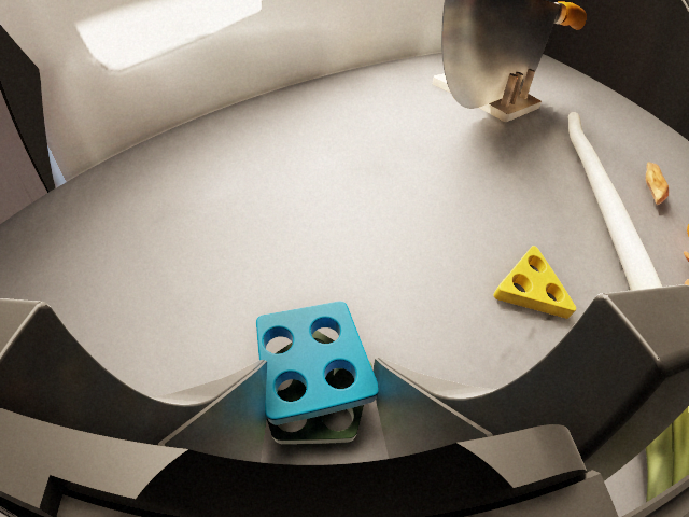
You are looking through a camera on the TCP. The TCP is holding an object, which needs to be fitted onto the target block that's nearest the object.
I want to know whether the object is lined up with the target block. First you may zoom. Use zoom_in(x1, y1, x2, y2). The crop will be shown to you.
zoom_in(150, 277, 390, 517)
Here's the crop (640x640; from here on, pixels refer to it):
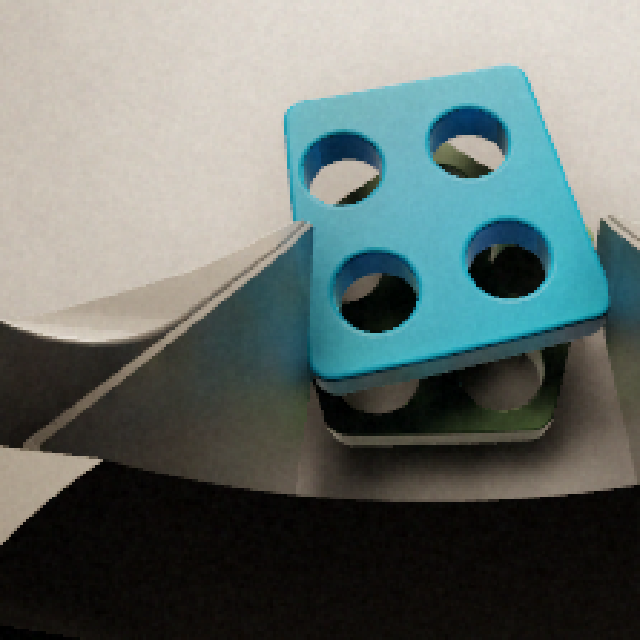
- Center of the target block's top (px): (436, 292)
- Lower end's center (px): (430, 231)
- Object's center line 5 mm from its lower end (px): (429, 217)
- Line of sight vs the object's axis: 24.0°
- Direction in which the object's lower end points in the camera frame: [-0.05, 0.66, 0.75]
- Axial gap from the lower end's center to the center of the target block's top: 6 mm
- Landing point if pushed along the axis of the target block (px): (431, 245)
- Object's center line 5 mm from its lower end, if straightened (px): (430, 218)

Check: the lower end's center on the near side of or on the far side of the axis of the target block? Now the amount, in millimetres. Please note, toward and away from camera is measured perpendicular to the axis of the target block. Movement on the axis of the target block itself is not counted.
8 mm to the far side

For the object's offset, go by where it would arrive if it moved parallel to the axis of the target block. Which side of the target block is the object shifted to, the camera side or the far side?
The far side, 8 mm.

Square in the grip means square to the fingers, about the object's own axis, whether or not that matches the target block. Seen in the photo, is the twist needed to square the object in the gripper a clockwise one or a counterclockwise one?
It's a clockwise twist.

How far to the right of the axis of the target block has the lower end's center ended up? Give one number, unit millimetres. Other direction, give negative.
0

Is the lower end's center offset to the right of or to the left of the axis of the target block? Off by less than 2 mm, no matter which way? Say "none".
none

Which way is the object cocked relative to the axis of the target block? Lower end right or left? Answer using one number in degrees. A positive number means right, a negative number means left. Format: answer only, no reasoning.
0.7
